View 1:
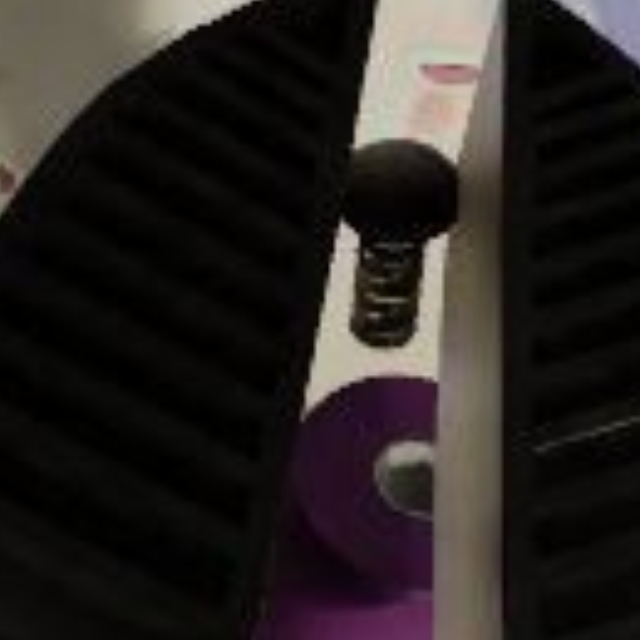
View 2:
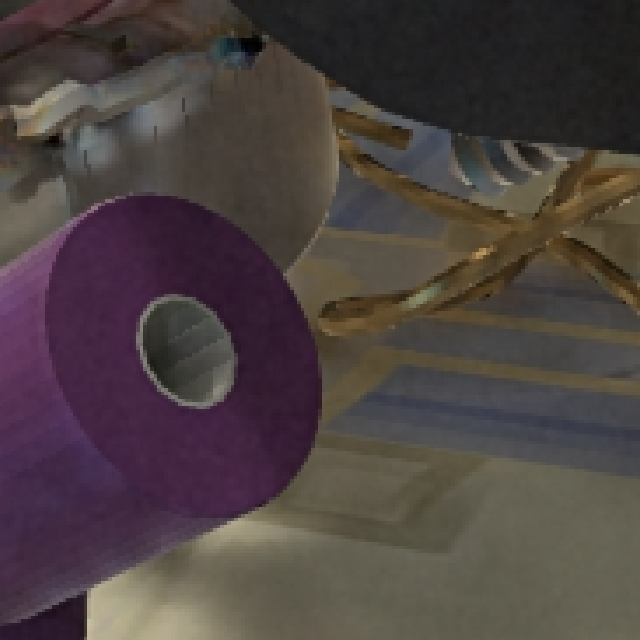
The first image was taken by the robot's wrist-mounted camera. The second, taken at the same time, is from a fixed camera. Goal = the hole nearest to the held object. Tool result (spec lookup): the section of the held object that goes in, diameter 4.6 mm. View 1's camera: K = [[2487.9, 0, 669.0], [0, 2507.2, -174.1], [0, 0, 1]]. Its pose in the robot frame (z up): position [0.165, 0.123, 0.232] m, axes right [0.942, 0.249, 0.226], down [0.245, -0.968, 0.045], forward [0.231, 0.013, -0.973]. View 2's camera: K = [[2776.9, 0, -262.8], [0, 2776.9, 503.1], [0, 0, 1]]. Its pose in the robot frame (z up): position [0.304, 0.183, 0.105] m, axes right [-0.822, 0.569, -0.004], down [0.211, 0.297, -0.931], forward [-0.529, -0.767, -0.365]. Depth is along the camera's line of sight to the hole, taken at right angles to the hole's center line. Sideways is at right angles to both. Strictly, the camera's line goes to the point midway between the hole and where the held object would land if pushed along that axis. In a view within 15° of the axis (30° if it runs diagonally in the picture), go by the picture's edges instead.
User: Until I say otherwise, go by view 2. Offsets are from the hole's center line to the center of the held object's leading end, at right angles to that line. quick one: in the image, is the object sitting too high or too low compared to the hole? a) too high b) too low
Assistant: a

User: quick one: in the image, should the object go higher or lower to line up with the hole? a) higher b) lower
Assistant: b

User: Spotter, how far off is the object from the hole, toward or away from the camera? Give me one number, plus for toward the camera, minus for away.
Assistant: -8 mm

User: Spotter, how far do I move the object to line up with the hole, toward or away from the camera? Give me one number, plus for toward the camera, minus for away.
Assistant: +8 mm

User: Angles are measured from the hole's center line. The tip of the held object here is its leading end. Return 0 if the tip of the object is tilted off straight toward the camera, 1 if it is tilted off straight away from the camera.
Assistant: 0

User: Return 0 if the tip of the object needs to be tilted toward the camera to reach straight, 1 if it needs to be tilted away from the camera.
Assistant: 1
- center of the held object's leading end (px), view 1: [380, 345]
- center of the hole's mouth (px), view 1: [419, 478]
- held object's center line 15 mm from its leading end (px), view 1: [399, 180]
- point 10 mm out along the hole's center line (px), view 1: [459, 388]
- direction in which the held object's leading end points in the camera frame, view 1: [-0.14, 0.81, 0.57]
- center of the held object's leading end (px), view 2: [449, 172]
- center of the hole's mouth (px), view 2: [187, 351]
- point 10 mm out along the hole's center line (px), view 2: [301, 286]
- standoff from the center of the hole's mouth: 16 mm
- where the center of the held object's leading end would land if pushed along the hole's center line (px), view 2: [261, 281]
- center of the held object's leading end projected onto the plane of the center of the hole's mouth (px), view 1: [320, 493]

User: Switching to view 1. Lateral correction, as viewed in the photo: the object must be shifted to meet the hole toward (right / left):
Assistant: Right

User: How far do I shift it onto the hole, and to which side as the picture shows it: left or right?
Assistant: 6 mm to the right
